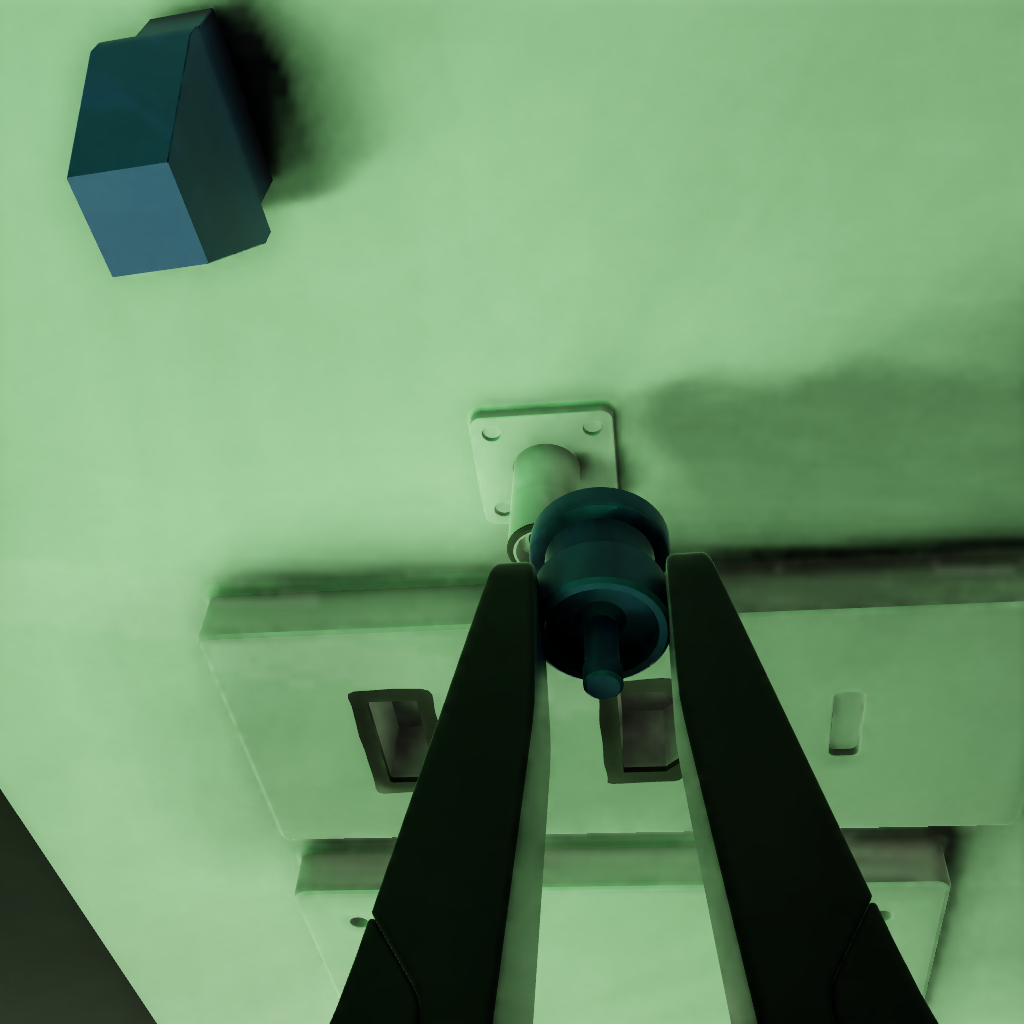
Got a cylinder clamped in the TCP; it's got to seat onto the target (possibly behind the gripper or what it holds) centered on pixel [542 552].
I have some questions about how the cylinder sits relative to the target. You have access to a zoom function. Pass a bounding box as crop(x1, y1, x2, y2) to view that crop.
crop(240, 270, 790, 820)
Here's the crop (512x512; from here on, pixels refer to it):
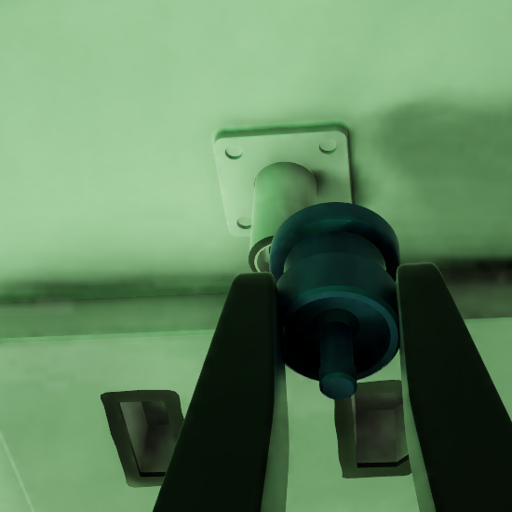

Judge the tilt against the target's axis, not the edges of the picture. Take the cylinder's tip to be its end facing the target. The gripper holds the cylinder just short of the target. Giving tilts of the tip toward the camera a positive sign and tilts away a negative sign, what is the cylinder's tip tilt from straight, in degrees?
-6°

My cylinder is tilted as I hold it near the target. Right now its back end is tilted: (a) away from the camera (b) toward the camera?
b

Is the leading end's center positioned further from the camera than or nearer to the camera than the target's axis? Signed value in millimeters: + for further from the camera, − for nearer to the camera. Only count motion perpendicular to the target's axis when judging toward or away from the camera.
-8.9

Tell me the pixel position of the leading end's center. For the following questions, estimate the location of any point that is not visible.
(334, 251)

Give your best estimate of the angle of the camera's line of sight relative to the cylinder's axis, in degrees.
37°

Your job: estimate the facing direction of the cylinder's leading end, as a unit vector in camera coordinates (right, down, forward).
[0.05, -0.59, 0.81]

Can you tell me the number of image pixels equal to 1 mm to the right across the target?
8.0

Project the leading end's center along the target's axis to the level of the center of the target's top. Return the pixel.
(334, 210)

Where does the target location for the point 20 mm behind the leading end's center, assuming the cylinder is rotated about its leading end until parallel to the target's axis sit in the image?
(335, 386)

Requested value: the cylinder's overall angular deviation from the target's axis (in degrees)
6°
